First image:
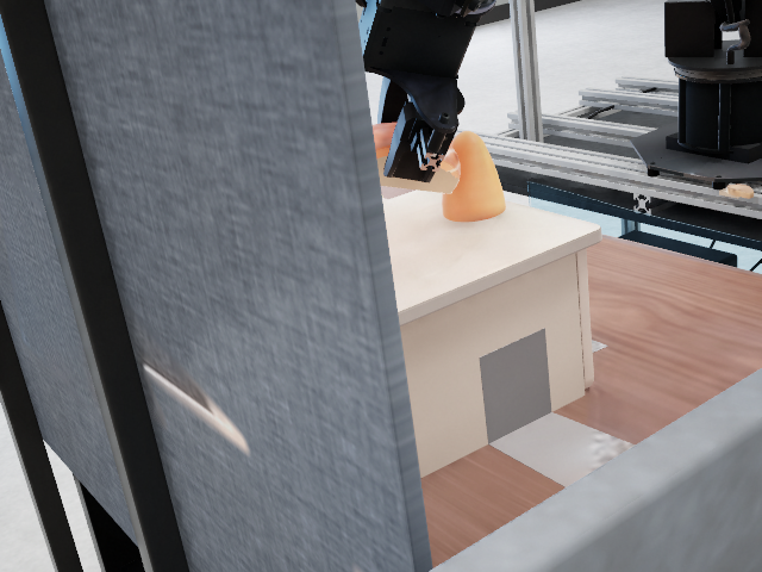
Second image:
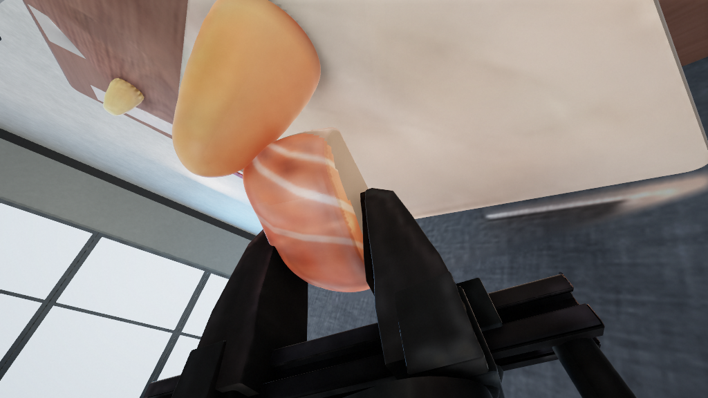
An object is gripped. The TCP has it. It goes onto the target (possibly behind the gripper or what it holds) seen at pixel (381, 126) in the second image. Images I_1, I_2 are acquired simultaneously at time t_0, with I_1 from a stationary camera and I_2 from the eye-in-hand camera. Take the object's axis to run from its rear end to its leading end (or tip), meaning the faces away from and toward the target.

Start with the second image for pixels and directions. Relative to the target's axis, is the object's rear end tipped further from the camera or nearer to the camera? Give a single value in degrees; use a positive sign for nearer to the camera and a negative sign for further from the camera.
+25
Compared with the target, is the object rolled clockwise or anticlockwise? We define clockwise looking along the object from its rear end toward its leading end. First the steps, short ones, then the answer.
Across its leading end, its midline runs from (299, 203) to (368, 186)
Matched to the target, that would run from (309, 213) to (358, 173)
So it's rolled about 24° clockwise
Answer: Clockwise
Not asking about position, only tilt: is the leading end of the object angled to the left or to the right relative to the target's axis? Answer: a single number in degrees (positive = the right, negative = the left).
-2
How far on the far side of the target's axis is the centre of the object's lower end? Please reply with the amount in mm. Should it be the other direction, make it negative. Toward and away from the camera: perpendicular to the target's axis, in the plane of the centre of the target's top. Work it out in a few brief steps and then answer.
The second image: leading end at (332, 195), target at (381, 126)
The first image: leading end at (404, 177), target at (414, 237)
Let g be the gap along the axis, d the offset away from the second image's camera, and s the offset to the right in the second image
s ≈ -9.1 mm
In the second image it looks 28.1 mm out along the axis: 0.77 g + 0.63 d + 0.03 s = 28.1
In the first image it looks -1.1 mm across the axis (right is positive): -0.87 d - 0.49 s = -1.1
Solving: g = 31.6 mm, d = 6.4 mm
Answer: +6.4
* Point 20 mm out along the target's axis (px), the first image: (409, 202)
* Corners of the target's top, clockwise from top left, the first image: (237, 248), (438, 181), (606, 226), (379, 317)
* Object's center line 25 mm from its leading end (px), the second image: (312, 249)
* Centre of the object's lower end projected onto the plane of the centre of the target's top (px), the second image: (356, 128)
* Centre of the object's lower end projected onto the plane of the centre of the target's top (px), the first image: (411, 231)
